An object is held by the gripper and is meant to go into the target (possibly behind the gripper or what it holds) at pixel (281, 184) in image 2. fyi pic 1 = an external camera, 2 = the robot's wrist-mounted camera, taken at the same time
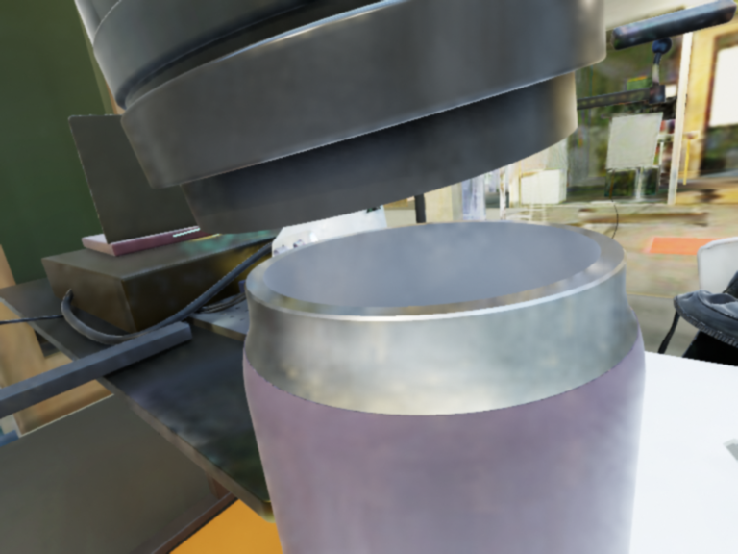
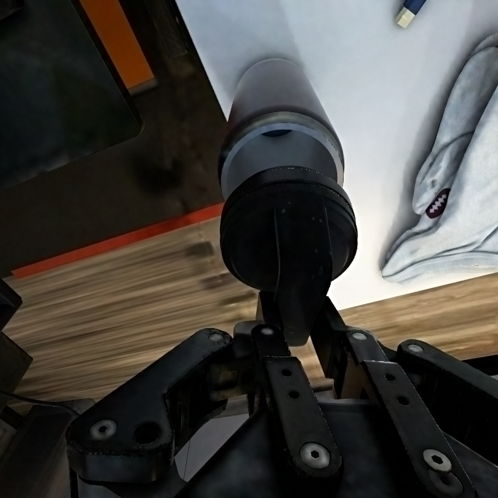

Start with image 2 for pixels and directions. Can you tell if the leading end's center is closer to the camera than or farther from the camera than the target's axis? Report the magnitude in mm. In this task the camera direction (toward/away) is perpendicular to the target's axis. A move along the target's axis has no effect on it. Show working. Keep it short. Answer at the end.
Image 2: leading end at (285, 214), target at (281, 184)
Image 1: leading end at (377, 167), target at (420, 250)
Let g be the gap along the axis, d the offset away from image 2's camera, and s the offset to the right in image 2
s ≈ 0.5 mm
In image 2 it looks 17.9 mm out along the axis: 0.44 g + 0.9 d = 17.9
In image 1 it looks 16.8 mm out along the axis: 0.97 g - 0.16 d - 0.16 s = 16.8
Solving: g = 19.1 mm, d = 10.5 mm
So: 10.5 mm farther

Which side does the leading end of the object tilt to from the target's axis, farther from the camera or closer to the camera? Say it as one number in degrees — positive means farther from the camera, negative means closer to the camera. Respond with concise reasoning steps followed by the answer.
Leading end at (285, 214)
50 mm back along its center line: (290, 279)
If it were straight, that would be at (290, 266)
The difference has a component of 13.7 px farther from the camera
At about 1.51 px/mm, that's 13.7 / 1.51 = 9.1 mm
Its back end leans asin(9.1 / 50) = 10° that way, so its leading end points closer to the camera
So: -10

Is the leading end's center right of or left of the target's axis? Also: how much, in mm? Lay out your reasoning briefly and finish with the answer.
Leading end at (285, 214), target at (281, 184)
Gap along the axis ≈ 19.0 mm
Pushed straight in, it lands at (283, 199)
Its miss has a component of 0.8 px right
Scale that way ≈ 1.56 px/mm
Offset = 0.8 / 1.56 = 0.5 mm
So: 0.5 mm right
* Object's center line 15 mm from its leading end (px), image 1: (356, 85)
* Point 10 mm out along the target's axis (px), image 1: (417, 205)
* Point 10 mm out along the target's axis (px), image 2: (282, 192)
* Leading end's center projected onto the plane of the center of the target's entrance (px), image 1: (387, 261)

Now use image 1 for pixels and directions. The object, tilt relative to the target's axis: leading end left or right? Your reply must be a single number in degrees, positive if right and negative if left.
8

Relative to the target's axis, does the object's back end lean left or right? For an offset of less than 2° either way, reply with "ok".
Left

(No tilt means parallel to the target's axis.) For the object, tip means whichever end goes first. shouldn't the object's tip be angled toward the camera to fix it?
yes

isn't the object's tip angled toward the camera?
no
